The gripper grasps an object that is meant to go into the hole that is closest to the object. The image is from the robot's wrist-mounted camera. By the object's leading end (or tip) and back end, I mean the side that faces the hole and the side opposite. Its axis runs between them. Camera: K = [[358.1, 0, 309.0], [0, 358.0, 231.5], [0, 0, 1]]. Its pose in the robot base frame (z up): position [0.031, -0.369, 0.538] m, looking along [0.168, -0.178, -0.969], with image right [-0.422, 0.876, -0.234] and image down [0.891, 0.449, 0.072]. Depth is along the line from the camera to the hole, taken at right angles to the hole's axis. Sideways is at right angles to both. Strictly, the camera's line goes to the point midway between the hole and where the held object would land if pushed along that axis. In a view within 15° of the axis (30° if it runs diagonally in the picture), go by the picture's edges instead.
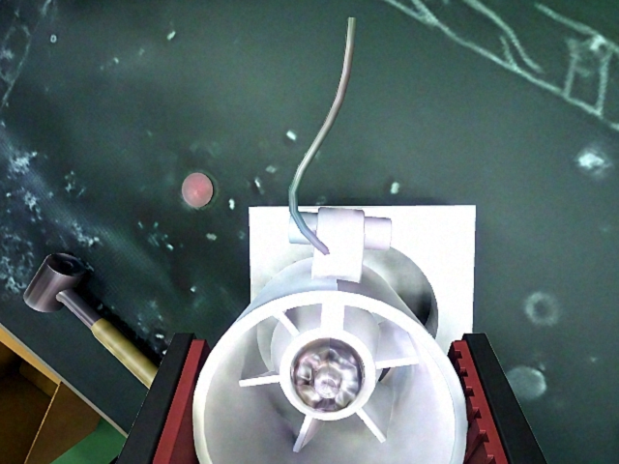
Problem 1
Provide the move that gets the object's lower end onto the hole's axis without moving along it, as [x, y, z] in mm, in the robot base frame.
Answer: [-7.9, 7.5, 0.0]
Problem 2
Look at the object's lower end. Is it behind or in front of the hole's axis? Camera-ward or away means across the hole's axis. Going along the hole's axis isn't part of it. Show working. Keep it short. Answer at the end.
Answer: Leading end at (327, 333), hole at (359, 313)
Gap along the axis ≈ 12.6 mm
Pushed straight in, it lands at (333, 321)
Its miss has a component of 18.5 px away from the viewer
Scale that way ≈ 2.47 px/mm
Offset = 18.5 / 2.47 = 7.5 mm
=> behind
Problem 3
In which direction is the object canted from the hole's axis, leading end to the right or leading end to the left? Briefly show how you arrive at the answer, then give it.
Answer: Leading end at (327, 333)
50 mm back along its center line: (327, 413)
If it were straight, that would be at (286, 410)
The difference has a component of 39.0 px to the right
At about 4.63 px/mm, that's 39.0 / 4.63 = 8.4 mm
Its back end leans asin(8.4 / 50) = 10° that way, so its leading end points to the left
=> left
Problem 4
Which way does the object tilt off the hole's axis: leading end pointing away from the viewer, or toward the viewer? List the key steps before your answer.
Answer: Leading end at (327, 333)
50 mm back along its center line: (327, 413)
If it were straight, that would be at (286, 410)
The difference has a component of 14.9 px toward the viewer
At about 4.14 px/mm, that's 14.9 / 4.14 = 3.6 mm
Its back end leans asin(3.6 / 50) = 4° that way, so its leading end points away from the viewer
=> away
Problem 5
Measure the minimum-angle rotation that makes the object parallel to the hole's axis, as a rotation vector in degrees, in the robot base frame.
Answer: [9, 5, 0]
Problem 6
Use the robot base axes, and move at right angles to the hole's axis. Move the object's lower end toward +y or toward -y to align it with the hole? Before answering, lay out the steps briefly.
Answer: Move to the right ≈ 7.9 mm, along [-0.06, 1.00, 0.00]
Move away from the viewer ≈ -7.5 mm, along [1.00, 0.06, 0.00]
y: 7.9 × 1.0 + -7.5 × 0.06 = 7.4 mm
=> +y
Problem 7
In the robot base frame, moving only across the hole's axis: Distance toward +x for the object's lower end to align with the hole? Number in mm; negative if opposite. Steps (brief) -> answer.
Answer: Move to the right ≈ 7.9 mm, along [-0.06, 1.00, 0.00]
Move away from the viewer ≈ -7.5 mm, along [1.00, 0.06, 0.00]
x: 7.9 × -0.06 + -7.5 × 1.0 = -8.0 mm
=> -8.0
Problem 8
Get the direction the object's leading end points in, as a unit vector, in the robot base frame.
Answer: [0.08, -0.16, -0.98]
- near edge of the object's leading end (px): (357, 261)
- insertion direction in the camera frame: [0.23, -0.07, 0.97]
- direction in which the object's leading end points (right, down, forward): [0.05, -0.07, 1.00]
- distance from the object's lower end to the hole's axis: 10.9 mm
